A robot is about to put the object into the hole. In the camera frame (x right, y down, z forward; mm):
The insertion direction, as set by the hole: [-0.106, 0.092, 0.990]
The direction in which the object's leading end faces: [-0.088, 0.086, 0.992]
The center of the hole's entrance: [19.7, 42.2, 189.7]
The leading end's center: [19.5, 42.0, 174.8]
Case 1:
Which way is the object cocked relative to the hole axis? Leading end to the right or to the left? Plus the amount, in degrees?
1° right
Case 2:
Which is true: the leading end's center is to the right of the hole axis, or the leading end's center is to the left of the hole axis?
left
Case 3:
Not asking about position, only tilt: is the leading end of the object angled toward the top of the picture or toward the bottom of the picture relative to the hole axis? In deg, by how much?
0°
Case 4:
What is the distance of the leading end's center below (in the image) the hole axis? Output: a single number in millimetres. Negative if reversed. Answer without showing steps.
1
